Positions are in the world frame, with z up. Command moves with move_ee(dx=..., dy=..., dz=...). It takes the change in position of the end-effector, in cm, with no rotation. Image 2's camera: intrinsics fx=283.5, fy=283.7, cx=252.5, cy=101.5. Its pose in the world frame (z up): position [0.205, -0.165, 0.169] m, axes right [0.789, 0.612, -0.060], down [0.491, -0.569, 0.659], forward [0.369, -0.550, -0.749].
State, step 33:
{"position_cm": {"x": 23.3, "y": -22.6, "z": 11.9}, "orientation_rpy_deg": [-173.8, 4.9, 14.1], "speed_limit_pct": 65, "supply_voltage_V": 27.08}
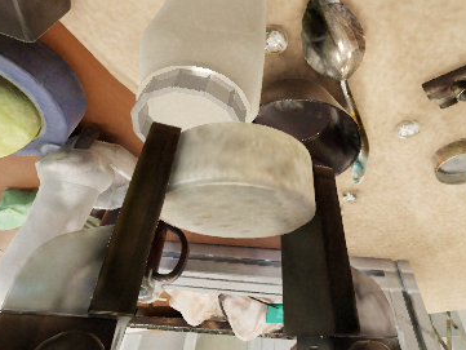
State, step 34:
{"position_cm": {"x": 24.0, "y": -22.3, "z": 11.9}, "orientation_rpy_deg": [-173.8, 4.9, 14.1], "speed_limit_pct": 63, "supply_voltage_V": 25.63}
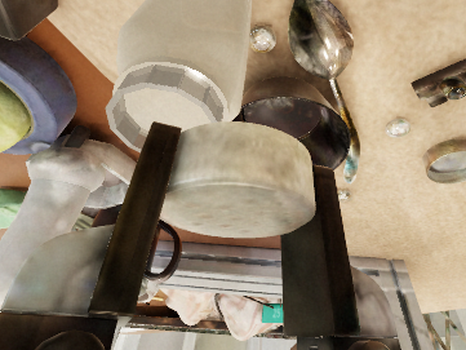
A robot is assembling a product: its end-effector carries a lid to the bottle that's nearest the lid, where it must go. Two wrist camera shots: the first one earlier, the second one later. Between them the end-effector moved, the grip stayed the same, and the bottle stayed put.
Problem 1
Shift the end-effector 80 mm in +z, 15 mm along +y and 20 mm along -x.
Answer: move_ee(dx=-2.0, dy=1.5, dz=8.0)
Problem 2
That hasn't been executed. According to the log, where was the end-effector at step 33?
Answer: {"x": 23.3, "y": -22.6, "z": 11.9}
